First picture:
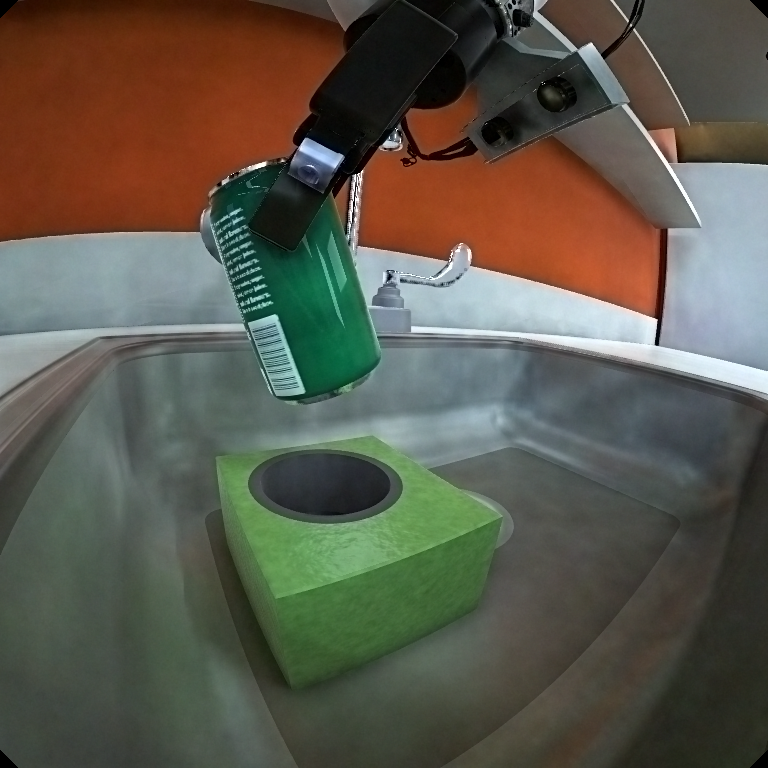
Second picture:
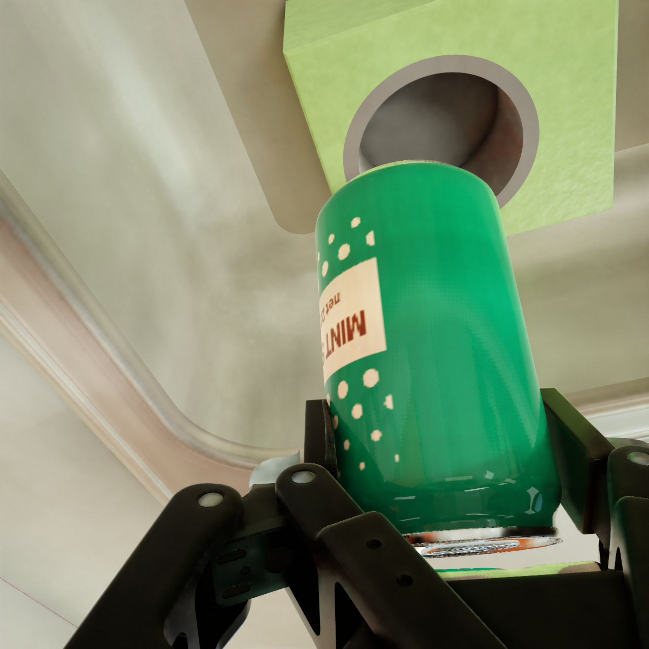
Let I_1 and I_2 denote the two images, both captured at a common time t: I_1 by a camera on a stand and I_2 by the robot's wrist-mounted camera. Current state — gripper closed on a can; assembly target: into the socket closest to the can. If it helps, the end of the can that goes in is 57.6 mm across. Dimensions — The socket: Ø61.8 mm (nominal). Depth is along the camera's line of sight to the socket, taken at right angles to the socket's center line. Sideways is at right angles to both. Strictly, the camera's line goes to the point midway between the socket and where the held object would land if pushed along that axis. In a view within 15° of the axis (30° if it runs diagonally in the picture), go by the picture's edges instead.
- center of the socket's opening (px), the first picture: (325, 479)
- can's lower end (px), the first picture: (329, 382)
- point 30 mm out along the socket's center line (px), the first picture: (326, 420)
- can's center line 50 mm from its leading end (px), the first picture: (295, 285)
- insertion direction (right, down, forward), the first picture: [-0.07, 0.97, 0.22]
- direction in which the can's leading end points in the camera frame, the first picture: [0.28, 0.90, 0.34]
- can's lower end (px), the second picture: (402, 209)
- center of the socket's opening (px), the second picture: (440, 155)
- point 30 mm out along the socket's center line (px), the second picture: (455, 197)
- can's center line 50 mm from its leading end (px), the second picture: (423, 352)
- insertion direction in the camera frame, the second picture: [-0.03, -0.68, 0.73]
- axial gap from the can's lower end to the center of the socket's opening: 42.5 mm
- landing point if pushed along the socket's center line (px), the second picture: (388, 147)
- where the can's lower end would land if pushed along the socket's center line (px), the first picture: (327, 461)
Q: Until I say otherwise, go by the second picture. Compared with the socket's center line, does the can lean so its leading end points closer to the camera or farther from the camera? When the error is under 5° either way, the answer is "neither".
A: closer
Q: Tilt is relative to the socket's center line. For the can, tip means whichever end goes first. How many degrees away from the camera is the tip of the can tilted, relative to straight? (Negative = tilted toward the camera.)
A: -21°
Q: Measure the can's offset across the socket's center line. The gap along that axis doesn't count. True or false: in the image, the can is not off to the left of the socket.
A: False
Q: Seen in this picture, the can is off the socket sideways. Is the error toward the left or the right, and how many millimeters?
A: Toward the left, 17.3 mm
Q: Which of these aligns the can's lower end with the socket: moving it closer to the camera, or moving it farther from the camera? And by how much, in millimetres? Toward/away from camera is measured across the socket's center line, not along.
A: farther, 10.4 mm
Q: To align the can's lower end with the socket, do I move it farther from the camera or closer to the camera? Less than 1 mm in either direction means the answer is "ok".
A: farther
